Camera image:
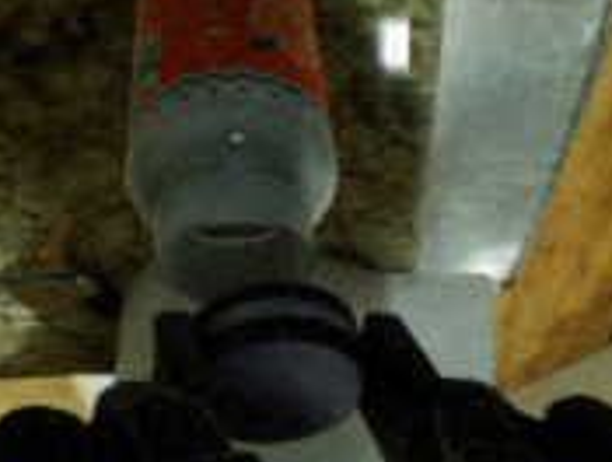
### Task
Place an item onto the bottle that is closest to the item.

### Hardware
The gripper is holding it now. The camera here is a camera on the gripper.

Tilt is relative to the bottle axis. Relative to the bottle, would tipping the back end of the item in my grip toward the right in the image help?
No

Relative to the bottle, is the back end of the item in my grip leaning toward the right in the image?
Yes

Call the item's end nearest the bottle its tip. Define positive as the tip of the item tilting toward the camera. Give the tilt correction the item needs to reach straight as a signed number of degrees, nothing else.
11

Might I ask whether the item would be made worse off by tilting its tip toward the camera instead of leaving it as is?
No

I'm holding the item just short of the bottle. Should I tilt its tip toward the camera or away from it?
Toward the camera.

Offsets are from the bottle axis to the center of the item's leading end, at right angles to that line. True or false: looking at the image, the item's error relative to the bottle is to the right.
True

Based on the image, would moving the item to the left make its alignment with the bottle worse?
No

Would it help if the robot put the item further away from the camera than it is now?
No
